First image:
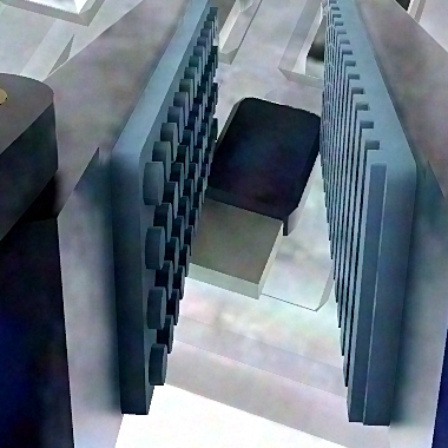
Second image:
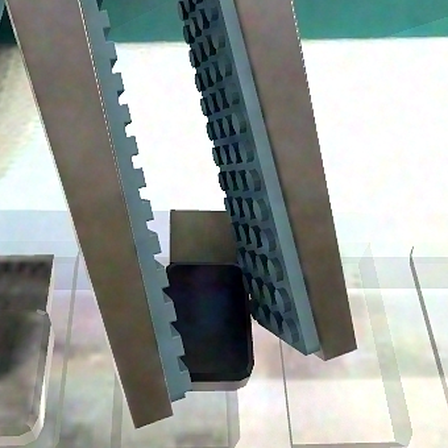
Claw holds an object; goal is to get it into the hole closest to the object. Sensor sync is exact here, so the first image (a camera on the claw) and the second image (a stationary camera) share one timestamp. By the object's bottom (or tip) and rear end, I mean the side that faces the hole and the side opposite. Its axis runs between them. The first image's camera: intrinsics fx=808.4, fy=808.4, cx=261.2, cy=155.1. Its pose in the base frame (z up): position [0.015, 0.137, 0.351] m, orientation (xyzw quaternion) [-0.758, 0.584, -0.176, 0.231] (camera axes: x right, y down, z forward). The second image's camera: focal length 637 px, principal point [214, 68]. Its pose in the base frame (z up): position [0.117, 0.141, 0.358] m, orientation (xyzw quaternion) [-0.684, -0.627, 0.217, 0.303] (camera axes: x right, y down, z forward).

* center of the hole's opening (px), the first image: [294, 188]
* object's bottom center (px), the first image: [252, 205]
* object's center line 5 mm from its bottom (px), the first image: [252, 185]
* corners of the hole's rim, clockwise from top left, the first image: [269, 85], [387, 117], [323, 312], [188, 269]
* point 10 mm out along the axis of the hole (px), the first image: [296, 150]
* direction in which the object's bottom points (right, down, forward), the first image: [0.00, 0.59, 0.81]
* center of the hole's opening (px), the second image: [176, 336]
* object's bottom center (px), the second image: [202, 301]
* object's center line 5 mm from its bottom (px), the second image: [205, 290]
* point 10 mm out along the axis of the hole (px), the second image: [178, 311]
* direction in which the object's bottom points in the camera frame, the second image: [-0.10, 0.66, 0.75]
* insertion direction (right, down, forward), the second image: [-0.08, 0.69, 0.72]
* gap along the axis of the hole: 1 mm
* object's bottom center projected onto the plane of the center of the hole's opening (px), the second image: [202, 304]
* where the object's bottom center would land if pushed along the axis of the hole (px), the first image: [253, 209]

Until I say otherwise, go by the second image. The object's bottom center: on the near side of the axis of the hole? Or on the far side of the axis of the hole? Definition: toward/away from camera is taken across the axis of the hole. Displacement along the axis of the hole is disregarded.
far side

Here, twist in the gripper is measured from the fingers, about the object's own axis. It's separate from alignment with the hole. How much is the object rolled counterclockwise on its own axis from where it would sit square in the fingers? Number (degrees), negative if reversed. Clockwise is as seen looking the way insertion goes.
-17

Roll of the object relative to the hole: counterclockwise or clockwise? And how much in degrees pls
0°

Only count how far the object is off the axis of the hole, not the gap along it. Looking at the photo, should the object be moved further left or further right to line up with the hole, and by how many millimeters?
Further left, 4 mm

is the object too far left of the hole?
no

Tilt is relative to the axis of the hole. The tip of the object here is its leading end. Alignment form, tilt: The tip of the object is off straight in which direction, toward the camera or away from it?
The tip is off straight by 2° away from the camera.

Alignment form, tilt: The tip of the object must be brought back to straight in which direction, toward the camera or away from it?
The tip must be brought back 2° toward the camera.

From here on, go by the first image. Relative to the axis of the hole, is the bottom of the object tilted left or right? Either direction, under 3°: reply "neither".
neither

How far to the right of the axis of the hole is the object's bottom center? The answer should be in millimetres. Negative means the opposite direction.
-6
